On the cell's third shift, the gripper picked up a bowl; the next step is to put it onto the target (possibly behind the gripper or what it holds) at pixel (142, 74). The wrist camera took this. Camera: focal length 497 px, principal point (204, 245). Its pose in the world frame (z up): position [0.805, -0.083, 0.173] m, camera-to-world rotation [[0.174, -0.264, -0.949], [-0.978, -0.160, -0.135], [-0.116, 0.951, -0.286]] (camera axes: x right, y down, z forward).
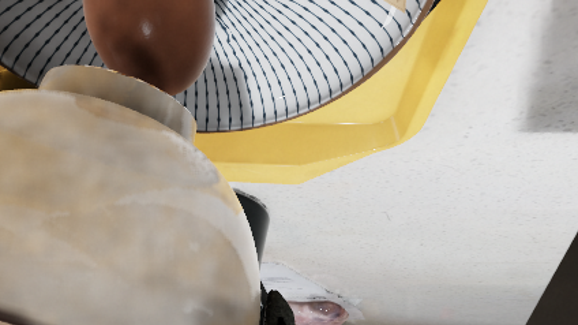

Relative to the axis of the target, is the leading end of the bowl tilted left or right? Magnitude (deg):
5° right
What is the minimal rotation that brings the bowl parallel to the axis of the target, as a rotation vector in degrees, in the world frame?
[6, 11, 0]
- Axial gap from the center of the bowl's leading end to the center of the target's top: 15 mm
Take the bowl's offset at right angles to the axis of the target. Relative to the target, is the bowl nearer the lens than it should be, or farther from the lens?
Nearer
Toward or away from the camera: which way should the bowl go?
Away from the camera
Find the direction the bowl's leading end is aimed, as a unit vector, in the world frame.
[0.19, -0.10, -0.98]
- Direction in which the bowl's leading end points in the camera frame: [0.24, -0.96, 0.11]
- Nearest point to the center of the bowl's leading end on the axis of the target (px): (134, 115)
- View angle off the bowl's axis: 71°
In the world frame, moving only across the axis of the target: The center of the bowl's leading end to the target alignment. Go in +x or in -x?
-x
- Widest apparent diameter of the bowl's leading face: 160 px
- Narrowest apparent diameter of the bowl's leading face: 53 px
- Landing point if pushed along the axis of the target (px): (130, 61)
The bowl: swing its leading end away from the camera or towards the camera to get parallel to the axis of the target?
Away
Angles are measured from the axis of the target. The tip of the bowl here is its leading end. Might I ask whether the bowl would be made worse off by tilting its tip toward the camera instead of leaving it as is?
Yes
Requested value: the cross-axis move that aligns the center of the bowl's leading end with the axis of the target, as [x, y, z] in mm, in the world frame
[-5.6, -3.8, 0.0]
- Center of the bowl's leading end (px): (122, 103)
